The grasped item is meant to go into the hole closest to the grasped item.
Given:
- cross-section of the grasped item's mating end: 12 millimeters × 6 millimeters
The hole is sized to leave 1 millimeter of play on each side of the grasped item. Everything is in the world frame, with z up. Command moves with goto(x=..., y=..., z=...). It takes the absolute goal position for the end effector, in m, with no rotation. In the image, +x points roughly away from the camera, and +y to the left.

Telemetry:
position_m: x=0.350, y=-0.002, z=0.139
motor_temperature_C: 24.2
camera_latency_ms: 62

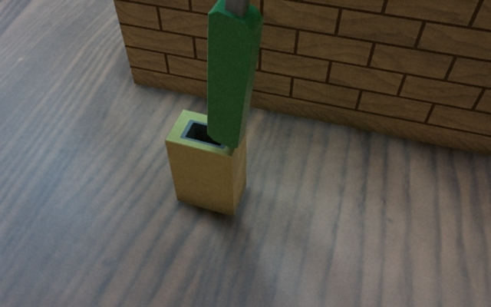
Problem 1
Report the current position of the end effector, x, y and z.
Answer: x=0.350, y=-0.002, z=0.139
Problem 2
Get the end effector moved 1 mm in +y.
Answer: goto(x=0.350, y=-0.001, z=0.139)
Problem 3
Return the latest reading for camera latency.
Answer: 62 ms
